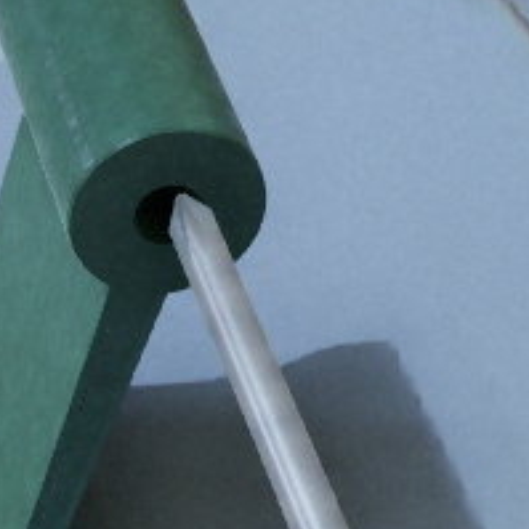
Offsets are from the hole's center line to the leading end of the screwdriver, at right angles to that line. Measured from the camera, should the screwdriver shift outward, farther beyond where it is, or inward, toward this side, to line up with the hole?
Outward
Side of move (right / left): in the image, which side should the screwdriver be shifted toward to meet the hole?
Left
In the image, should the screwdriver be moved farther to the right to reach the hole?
No
